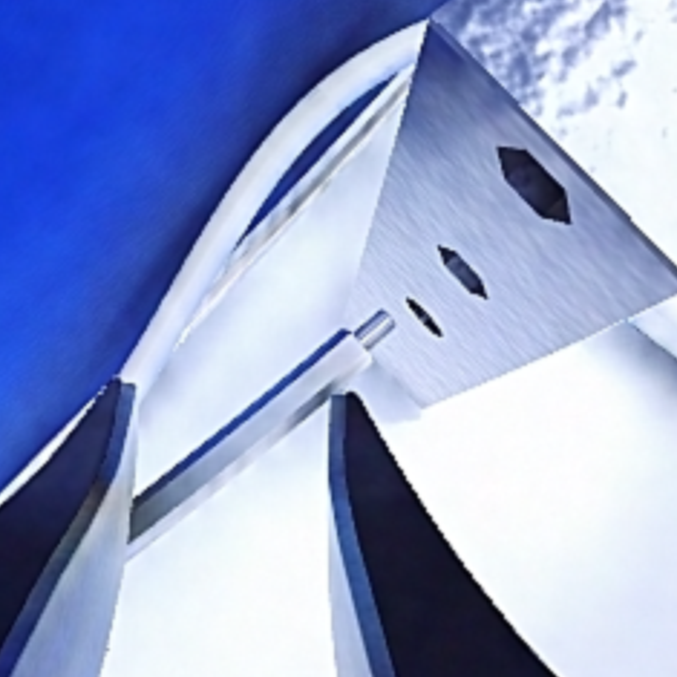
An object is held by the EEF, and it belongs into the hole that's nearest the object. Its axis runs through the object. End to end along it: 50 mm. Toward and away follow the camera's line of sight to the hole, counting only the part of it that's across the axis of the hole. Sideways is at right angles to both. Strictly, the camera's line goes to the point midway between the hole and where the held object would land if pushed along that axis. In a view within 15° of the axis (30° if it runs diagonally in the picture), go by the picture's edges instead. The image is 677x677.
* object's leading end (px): (389, 317)
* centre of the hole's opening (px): (462, 272)
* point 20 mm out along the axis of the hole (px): (341, 379)
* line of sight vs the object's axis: 79°
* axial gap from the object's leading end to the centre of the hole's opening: 11.0 mm
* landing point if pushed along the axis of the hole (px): (455, 258)
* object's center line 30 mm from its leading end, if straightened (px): (196, 479)
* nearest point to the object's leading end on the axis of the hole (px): (397, 330)

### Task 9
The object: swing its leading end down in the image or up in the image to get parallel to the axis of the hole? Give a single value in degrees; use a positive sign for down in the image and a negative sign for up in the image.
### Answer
0

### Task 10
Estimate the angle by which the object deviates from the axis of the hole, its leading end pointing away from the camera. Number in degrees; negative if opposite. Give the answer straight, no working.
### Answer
+1
